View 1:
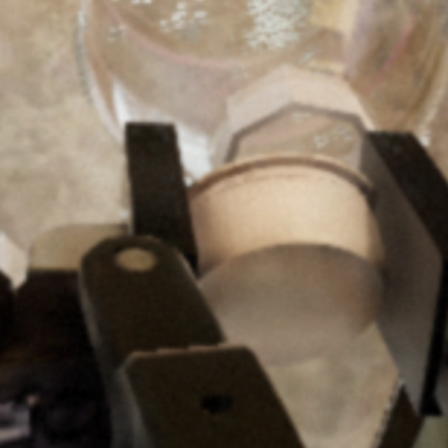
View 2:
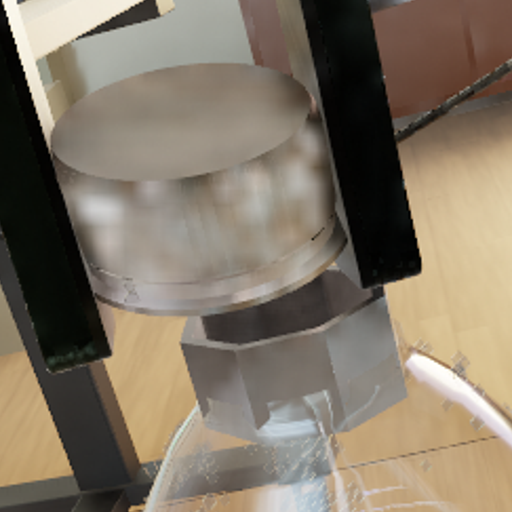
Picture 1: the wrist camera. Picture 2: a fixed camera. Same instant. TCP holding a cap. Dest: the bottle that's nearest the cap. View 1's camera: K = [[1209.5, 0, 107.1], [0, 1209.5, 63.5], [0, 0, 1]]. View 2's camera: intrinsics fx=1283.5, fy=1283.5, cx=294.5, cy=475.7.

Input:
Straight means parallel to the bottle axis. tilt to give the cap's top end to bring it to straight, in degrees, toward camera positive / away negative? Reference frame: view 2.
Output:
-15°
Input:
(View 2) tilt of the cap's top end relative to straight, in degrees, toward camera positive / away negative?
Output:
+15°
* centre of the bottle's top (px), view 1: [301, 177]
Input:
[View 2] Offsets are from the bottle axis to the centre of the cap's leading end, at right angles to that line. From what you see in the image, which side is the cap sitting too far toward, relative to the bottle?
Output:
The left
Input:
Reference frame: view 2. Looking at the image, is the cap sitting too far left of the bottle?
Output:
Yes
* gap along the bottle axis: 9.9 mm
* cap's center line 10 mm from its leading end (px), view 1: [281, 285]
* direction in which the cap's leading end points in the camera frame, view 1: [-0.08, -0.67, 0.74]
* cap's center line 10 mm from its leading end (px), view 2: [195, 154]
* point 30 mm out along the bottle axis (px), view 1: [338, 307]
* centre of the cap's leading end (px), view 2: [210, 239]
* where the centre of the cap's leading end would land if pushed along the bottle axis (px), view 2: [234, 324]
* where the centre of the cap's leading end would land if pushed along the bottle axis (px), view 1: [259, 187]
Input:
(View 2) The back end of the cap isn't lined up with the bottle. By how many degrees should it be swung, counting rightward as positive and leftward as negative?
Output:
-5°
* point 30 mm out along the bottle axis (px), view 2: [210, 32]
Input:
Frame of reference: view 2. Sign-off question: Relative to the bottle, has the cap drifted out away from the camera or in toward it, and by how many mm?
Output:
In toward the camera, 2.3 mm
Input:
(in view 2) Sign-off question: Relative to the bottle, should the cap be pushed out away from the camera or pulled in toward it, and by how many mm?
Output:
Out away from the camera, 2.3 mm
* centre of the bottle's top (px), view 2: [282, 304]
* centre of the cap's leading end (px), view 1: [268, 226]
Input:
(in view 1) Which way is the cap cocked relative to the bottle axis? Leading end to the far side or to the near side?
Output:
near side
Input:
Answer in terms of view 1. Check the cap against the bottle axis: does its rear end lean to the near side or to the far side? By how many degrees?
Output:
far side, 16°
